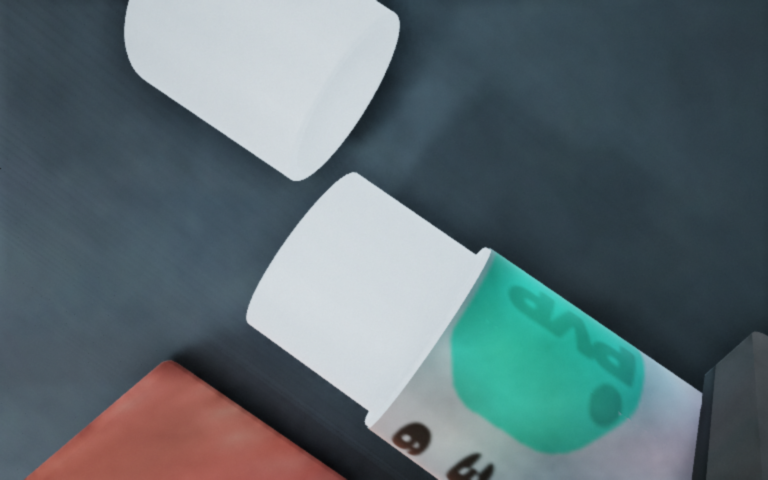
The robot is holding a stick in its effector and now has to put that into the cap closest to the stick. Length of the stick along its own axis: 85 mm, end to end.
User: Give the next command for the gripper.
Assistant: Move the stick 17 mm toward the top of the picture and 8 mm away from the viewer. Then push it straight in.
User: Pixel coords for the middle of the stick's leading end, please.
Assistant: (304, 247)
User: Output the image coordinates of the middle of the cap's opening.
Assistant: (346, 101)
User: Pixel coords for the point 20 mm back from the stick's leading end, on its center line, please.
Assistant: (453, 353)
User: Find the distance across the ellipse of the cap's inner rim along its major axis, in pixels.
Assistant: 170
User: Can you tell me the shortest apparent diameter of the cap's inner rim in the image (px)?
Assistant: 42
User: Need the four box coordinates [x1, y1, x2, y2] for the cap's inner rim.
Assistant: [297, 26, 393, 171]
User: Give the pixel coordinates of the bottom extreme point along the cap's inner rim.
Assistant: (300, 171)
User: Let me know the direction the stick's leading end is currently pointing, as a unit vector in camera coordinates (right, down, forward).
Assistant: [-0.82, -0.57, 0.08]
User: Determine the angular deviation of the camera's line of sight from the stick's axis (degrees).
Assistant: 80
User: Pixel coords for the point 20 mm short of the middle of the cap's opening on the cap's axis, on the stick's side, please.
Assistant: (483, 191)
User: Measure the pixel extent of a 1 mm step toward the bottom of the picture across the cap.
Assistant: 8.2
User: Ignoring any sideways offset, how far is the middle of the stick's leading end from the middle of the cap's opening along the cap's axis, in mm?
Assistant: 7 mm
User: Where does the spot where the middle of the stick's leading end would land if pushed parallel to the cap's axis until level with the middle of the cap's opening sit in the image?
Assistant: (253, 212)
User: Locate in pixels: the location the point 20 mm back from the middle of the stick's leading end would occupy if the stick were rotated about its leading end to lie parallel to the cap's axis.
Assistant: (454, 351)
